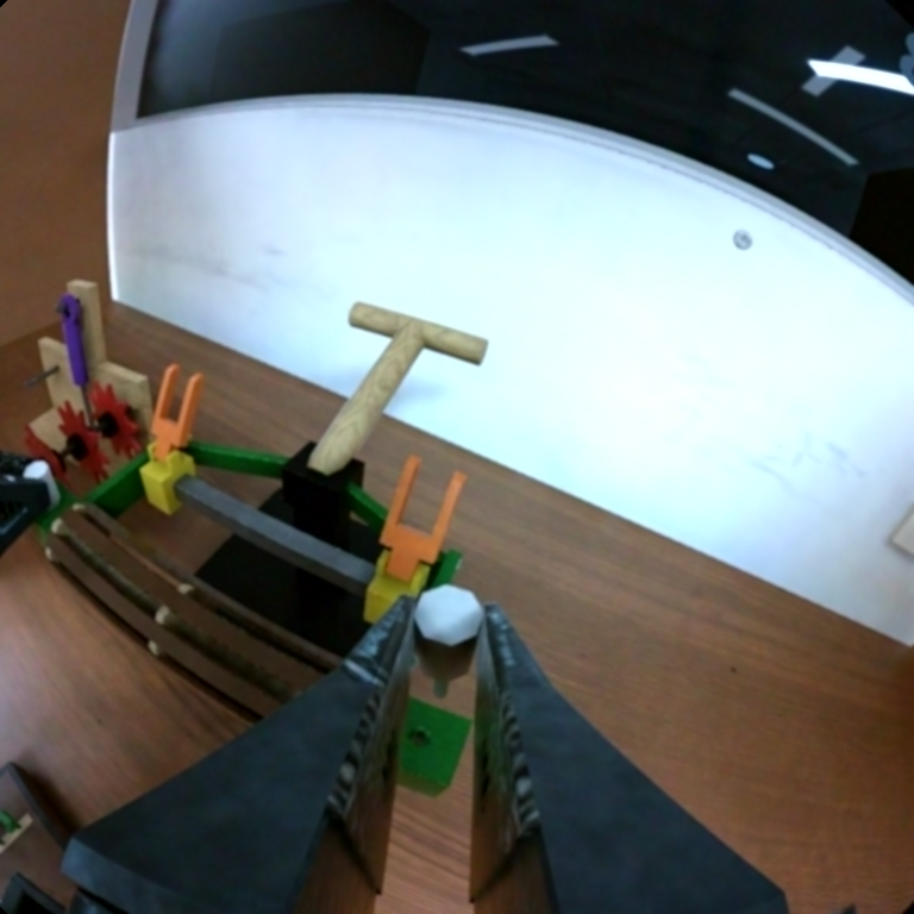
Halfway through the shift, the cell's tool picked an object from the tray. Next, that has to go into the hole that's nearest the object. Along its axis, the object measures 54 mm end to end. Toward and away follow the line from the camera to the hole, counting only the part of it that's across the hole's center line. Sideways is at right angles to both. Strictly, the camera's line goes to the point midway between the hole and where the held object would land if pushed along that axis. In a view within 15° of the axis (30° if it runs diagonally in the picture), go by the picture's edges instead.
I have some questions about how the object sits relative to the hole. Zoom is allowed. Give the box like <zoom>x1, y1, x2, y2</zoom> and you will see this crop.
<zoom>390, 620, 550, 780</zoom>
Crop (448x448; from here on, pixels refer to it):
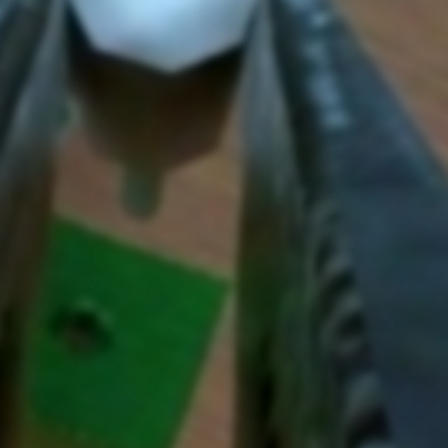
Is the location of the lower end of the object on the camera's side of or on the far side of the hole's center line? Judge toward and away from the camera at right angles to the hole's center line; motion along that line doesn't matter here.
far side
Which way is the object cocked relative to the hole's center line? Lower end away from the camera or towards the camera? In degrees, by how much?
7° away
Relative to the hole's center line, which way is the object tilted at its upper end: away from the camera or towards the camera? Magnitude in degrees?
7° towards
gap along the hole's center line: 26.2 mm
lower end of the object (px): [139, 215]
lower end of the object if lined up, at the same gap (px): [117, 260]
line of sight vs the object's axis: 19°
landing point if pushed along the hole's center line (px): [102, 289]
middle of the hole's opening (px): [82, 328]
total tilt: 9°
